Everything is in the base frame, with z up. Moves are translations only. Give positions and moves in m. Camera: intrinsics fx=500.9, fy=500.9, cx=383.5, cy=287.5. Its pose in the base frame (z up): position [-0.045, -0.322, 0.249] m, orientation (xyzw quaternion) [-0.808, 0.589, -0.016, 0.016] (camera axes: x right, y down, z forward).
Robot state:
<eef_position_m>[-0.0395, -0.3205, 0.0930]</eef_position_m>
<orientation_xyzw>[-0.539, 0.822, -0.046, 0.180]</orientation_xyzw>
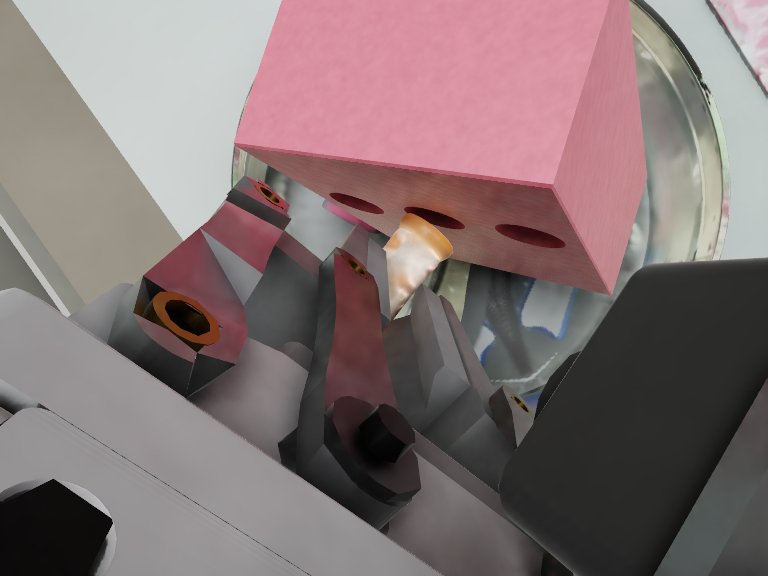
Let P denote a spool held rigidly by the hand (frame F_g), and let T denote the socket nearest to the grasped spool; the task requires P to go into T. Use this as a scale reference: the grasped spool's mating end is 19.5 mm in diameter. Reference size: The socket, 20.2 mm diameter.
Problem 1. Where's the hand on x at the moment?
-0.0395 m
